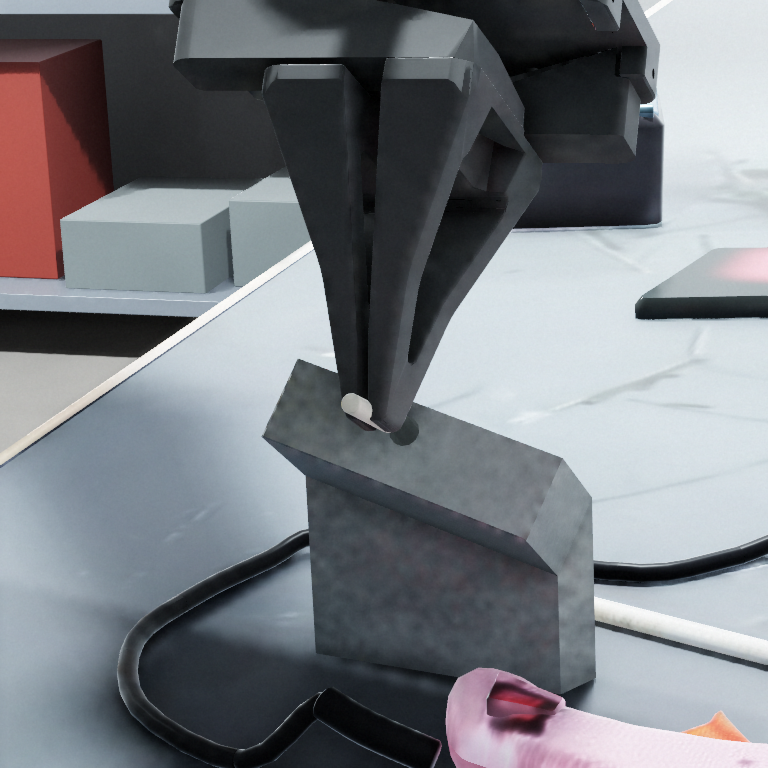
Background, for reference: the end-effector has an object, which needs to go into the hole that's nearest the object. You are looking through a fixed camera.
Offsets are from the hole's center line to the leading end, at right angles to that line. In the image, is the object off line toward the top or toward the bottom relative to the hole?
Toward the bottom

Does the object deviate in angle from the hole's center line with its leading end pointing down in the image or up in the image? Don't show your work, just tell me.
up

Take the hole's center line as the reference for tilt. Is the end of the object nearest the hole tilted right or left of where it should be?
right

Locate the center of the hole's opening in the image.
(404, 431)

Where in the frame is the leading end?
(389, 423)

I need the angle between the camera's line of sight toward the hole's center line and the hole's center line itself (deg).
23 deg

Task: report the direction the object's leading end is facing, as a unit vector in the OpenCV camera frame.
[0.30, 0.17, 0.94]

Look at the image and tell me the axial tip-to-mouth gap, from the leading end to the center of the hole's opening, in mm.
11.3 mm

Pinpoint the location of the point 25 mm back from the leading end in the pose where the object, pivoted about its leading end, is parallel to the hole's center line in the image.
(358, 390)

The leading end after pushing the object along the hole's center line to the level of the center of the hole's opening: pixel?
(402, 437)
